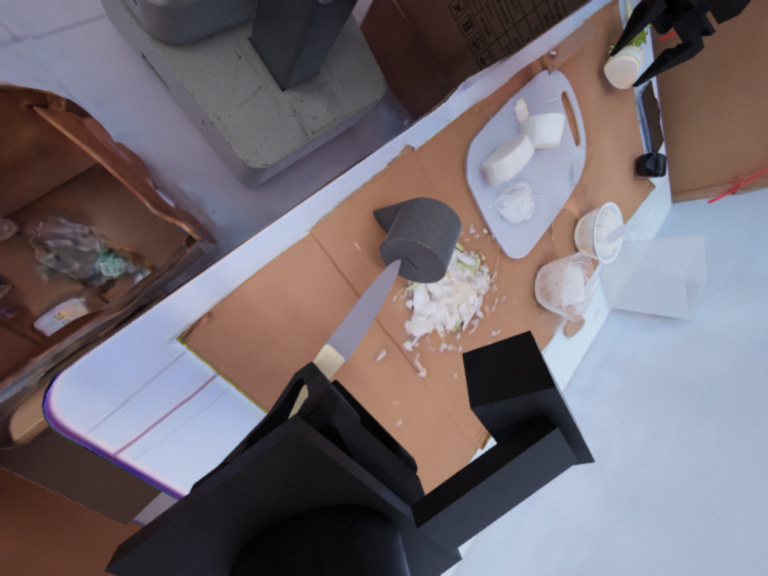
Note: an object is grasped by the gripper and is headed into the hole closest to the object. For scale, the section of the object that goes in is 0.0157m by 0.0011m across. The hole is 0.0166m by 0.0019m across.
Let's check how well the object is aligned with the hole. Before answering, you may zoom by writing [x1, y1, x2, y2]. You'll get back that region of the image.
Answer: [350, 220, 450, 320]
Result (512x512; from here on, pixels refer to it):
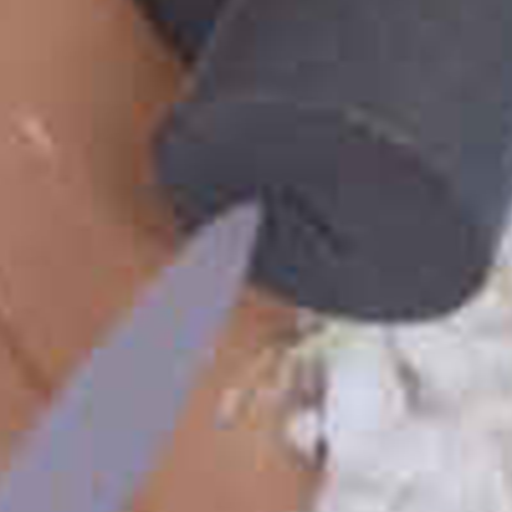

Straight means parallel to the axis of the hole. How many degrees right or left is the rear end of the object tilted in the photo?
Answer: 7° left.

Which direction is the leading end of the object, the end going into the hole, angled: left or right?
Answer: right

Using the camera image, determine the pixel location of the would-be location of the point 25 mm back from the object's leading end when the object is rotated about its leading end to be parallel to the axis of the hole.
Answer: (203, 318)

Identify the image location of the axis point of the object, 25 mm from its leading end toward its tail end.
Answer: (190, 302)

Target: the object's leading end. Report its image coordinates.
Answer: (257, 204)

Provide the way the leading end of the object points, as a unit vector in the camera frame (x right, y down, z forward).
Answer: [0.48, -0.71, 0.52]

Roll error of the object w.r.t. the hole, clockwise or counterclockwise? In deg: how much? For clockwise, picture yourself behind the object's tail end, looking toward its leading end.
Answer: 0 degrees

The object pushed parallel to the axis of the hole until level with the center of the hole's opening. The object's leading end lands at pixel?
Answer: (264, 189)

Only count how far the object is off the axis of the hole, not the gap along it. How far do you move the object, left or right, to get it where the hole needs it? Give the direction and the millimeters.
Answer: 10 mm right

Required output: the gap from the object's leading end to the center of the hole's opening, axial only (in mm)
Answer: 3

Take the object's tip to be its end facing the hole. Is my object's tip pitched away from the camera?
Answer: Yes.

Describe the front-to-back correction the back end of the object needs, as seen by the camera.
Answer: Leaning away from the camera
